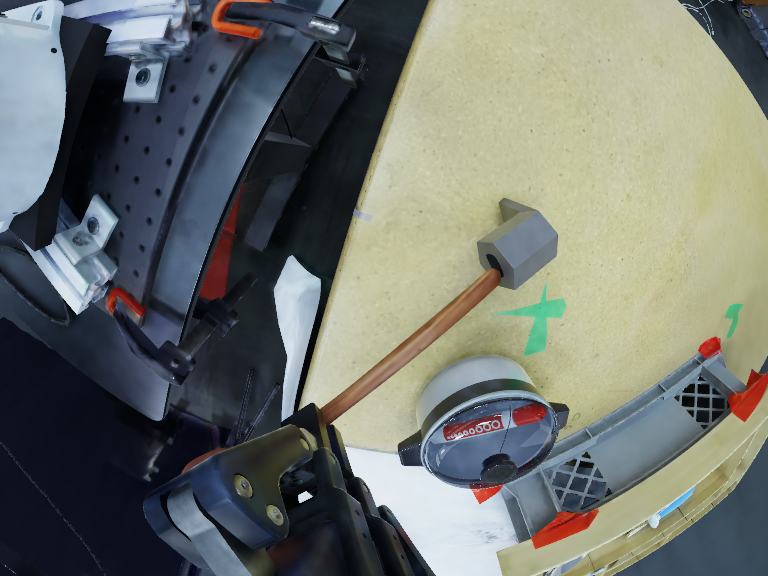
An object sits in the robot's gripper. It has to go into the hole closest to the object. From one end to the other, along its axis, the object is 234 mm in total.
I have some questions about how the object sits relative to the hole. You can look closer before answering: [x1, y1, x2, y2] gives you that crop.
[440, 230, 540, 330]
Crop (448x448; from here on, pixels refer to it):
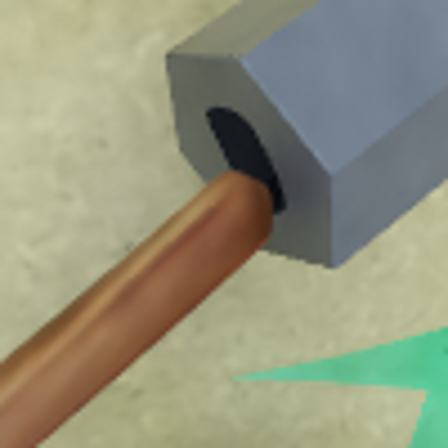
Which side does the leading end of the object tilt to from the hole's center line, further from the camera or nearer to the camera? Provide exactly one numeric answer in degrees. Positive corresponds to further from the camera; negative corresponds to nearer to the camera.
7
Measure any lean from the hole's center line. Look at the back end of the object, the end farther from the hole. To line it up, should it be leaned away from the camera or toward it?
Away
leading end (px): [264, 190]
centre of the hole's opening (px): [248, 161]
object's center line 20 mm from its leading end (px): [168, 277]
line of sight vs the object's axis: 57 degrees
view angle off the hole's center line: 64 degrees
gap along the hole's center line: 0.6 mm
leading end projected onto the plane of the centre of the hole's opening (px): [267, 188]
